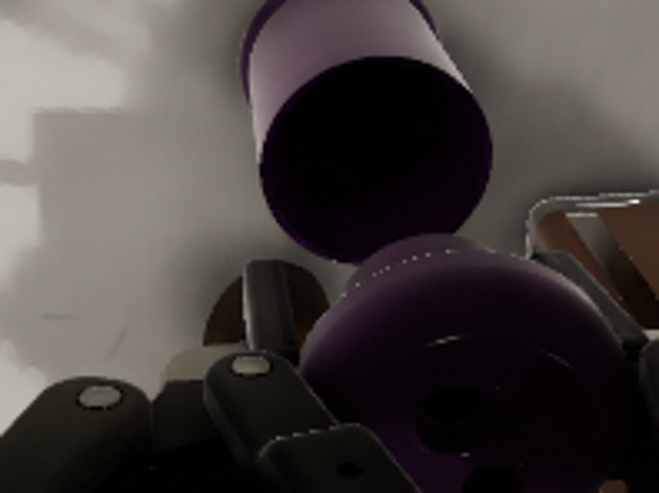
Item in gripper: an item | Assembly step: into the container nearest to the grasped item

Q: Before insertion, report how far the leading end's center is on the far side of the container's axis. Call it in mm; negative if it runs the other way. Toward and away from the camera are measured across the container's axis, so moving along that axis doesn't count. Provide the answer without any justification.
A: 10.0
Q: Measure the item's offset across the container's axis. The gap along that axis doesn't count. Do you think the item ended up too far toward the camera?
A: No
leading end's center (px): (428, 314)
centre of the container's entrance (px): (377, 166)
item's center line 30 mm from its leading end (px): (473, 450)
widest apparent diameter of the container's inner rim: 219 px
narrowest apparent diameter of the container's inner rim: 190 px
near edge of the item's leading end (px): (402, 239)
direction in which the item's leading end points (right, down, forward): [-0.05, -0.41, 0.91]
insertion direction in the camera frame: [-0.07, -0.41, 0.91]
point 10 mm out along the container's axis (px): (386, 192)
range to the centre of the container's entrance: 18.2 cm
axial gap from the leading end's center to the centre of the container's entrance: 32.7 mm
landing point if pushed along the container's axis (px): (392, 211)
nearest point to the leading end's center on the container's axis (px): (411, 263)
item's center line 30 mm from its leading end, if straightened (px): (477, 451)
